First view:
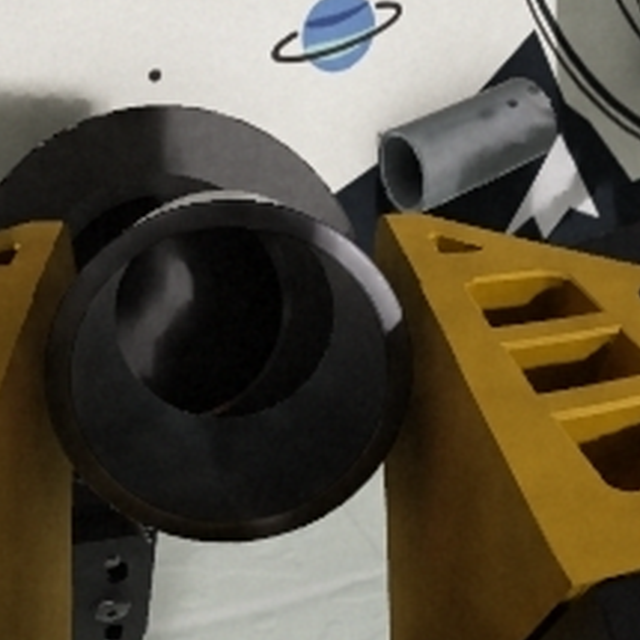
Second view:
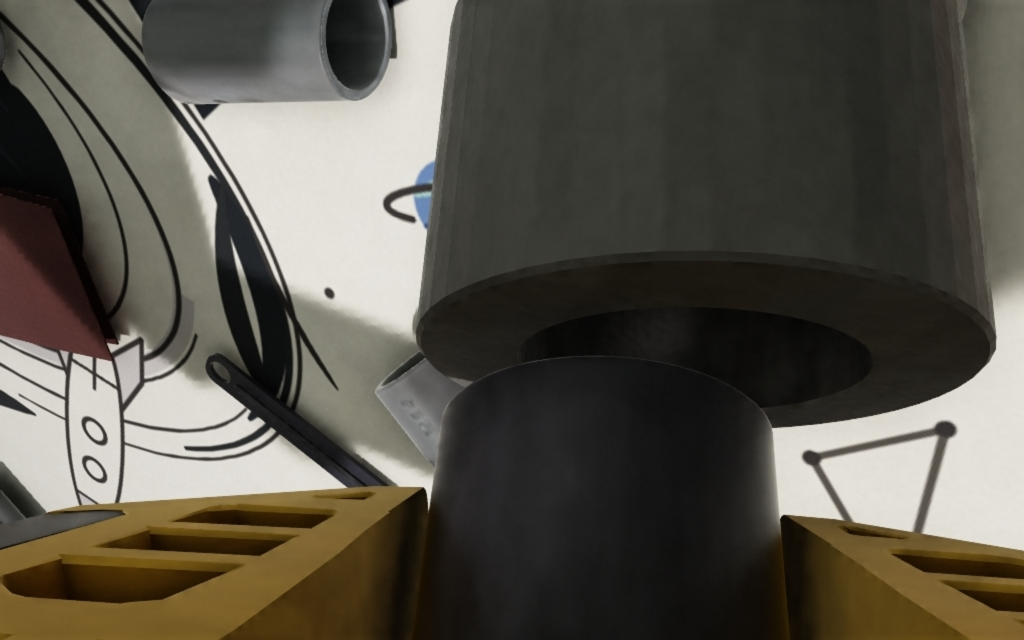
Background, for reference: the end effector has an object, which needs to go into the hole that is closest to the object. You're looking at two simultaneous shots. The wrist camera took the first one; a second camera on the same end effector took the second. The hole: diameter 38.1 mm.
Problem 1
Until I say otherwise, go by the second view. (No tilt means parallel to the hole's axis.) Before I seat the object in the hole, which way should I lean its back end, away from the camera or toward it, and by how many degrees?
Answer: Away from the camera, by 13 degrees.
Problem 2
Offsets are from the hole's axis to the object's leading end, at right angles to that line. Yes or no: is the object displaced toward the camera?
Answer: Yes
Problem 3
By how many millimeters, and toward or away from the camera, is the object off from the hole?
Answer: 3.8 mm toward the camera.
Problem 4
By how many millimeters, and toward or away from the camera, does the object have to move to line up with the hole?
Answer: 3.8 mm away from the camera.
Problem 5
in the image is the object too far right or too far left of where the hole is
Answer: too far left
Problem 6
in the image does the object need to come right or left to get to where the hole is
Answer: right
